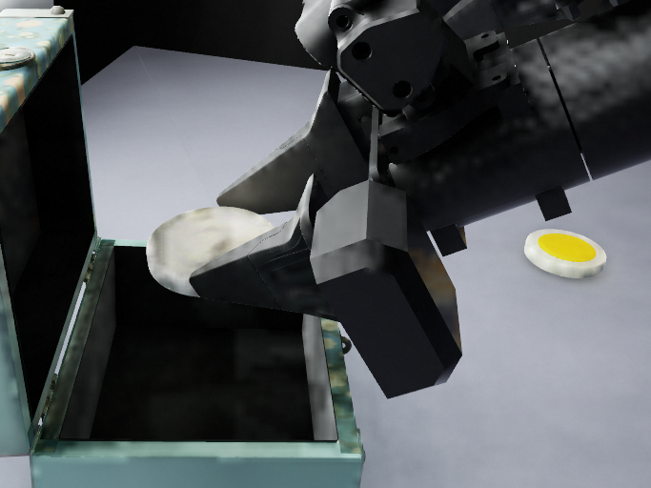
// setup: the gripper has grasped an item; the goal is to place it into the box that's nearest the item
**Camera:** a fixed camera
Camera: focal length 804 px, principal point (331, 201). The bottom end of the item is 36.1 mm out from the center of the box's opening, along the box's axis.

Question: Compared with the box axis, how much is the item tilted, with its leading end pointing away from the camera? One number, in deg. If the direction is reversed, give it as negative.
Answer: 5
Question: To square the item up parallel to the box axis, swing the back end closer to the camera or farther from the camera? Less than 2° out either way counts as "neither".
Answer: Farther
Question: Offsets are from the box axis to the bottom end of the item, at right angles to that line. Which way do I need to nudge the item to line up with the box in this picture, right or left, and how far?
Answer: Left, 1 mm
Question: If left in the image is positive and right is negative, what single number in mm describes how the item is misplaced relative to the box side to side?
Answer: -1 mm
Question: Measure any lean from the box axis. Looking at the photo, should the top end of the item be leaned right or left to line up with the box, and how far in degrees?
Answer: Right, 6°
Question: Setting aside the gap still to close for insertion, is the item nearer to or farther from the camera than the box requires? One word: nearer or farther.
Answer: farther
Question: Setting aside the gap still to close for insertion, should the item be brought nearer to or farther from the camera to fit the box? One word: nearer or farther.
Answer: nearer
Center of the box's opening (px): (208, 328)
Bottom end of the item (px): (214, 257)
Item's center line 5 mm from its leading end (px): (213, 248)
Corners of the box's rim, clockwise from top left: (114, 245), (310, 252), (338, 441), (58, 439)
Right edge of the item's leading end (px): (279, 254)
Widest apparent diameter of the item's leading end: 131 px
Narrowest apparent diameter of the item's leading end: 76 px
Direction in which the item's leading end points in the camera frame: [0.00, 0.85, 0.53]
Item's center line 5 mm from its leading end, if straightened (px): (214, 247)
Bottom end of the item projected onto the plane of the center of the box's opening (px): (211, 326)
